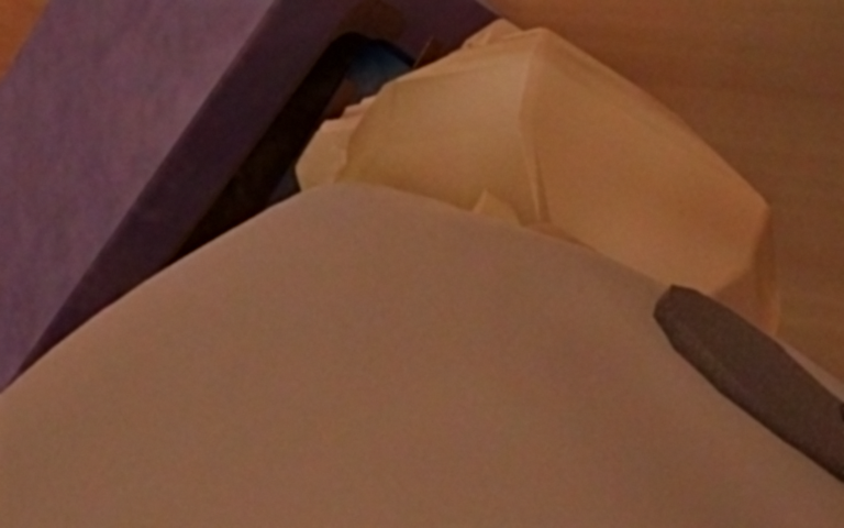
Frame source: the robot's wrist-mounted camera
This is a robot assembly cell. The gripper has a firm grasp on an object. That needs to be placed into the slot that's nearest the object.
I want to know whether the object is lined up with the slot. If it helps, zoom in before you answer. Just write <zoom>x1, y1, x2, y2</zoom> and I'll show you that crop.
<zoom>40, 0, 510, 470</zoom>
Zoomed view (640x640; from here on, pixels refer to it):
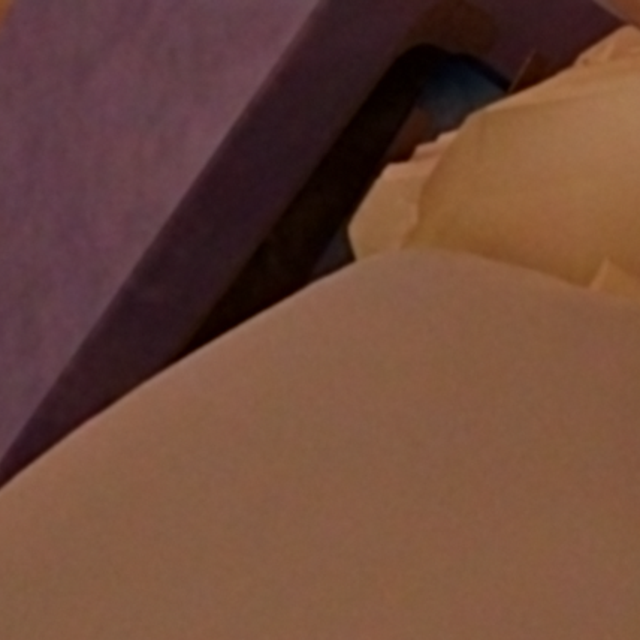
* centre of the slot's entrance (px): (290, 259)
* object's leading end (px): (327, 265)
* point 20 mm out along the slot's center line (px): (371, 342)
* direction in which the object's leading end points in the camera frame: [-0.79, -0.59, 0.18]
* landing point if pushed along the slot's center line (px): (292, 229)
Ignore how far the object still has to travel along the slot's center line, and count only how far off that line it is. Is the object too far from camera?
No
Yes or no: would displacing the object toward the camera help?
No
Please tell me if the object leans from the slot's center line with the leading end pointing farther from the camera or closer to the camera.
closer
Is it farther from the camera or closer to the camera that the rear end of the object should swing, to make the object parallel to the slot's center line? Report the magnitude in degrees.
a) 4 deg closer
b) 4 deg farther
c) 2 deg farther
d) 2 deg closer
d
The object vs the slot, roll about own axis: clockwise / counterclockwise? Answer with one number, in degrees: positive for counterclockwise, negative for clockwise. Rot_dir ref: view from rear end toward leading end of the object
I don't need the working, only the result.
-1
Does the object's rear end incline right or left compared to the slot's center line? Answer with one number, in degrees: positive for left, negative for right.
-8
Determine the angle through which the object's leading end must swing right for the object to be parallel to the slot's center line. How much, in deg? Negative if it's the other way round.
8
